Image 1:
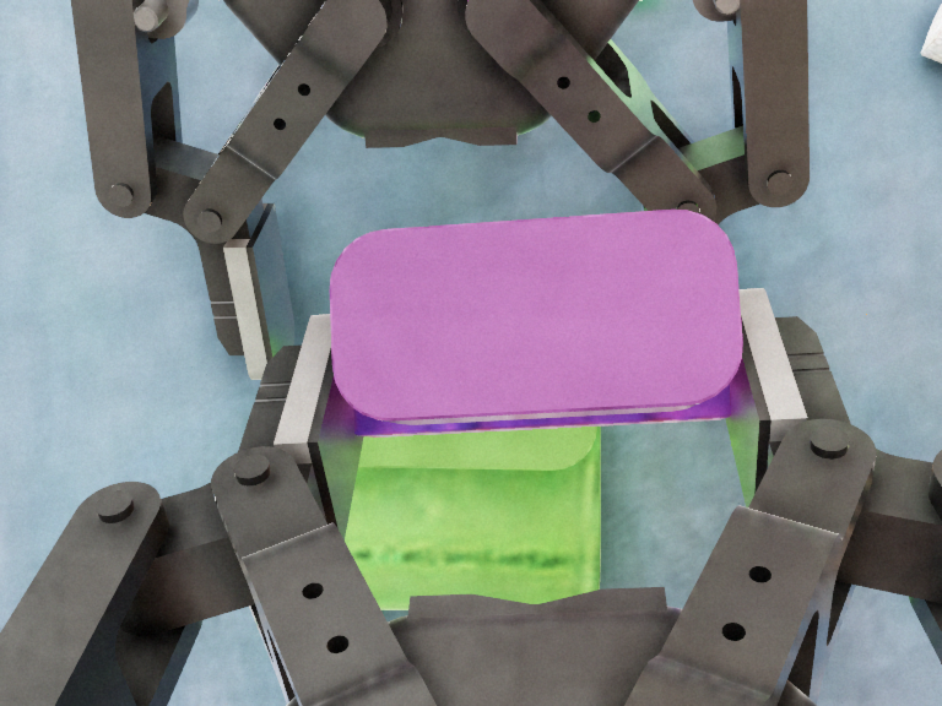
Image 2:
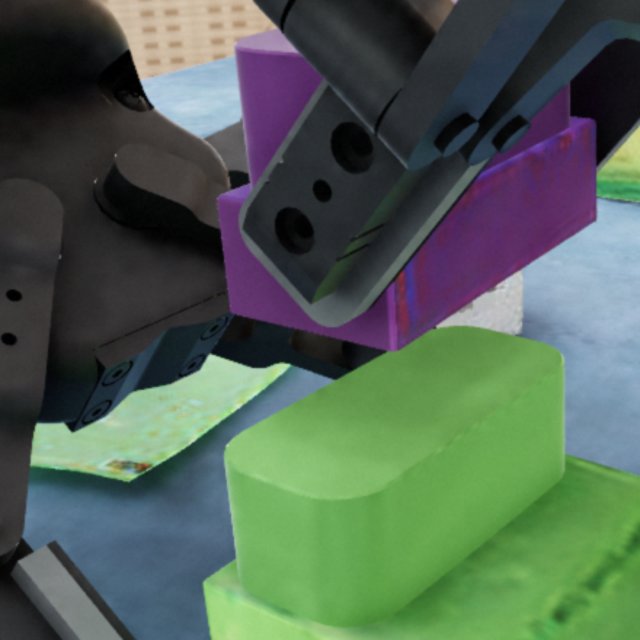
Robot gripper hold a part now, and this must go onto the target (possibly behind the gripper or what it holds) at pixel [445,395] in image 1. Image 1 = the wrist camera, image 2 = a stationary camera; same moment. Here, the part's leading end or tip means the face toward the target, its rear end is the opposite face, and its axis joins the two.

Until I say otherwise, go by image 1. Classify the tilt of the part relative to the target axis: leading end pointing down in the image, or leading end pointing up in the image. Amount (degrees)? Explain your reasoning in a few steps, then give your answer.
Leading end at (539, 343)
30 mm back along its center line: (533, 325)
If it were straight, that would be at (535, 325)
The difference has a component of 0.5 px down in the image
At about 6.25 px/mm, that's 0.5 / 6.25 = 0.1 mm
Its rear end leans asin(0.1 / 30) = 0° that way
Final answer: 0°

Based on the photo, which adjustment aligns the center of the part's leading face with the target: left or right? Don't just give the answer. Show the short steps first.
Leading end at (539, 343), target at (445, 395)
Gap along the axis ≈ 14.4 mm
Pushed straight on, it lands at (540, 350)
Its miss has a component of 94.8 px right
Scale that way ≈ 5.01 px/mm
Offset = 94.8 / 5.01 = 18.9 mm
Final answer: left

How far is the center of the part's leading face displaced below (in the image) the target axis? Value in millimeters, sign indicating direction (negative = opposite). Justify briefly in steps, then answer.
Leading end at (539, 343), target at (445, 395)
Gap along the axis ≈ 14.4 mm
Pushed straight on, it lands at (540, 350)
Its miss has a component of 45.0 px up in the image
Scale that way ≈ 5.0 px/mm
Offset = 45.0 / 5.0 = 9.0 mm
Final answer: -9.0

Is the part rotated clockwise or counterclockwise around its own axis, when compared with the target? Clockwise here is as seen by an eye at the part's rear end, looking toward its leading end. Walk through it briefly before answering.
Across its leading end, its midline runs from (369, 353) to (713, 333)
Matched to the target, that would run from (369, 342) to (714, 344)
So it's rolled about 4° counterclockwise
Final answer: counterclockwise

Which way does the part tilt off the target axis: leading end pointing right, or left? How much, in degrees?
right, 1°

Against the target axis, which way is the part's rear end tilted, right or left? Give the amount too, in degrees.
left, 1°

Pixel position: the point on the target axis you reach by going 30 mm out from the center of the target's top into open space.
(427, 387)

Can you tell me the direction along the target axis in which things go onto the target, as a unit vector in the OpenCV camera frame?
[0.08, 0.09, 0.99]

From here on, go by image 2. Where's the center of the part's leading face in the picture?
(428, 266)

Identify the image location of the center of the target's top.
(407, 398)

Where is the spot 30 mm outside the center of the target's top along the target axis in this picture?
(396, 215)

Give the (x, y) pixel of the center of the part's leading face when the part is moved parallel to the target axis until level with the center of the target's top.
(432, 344)
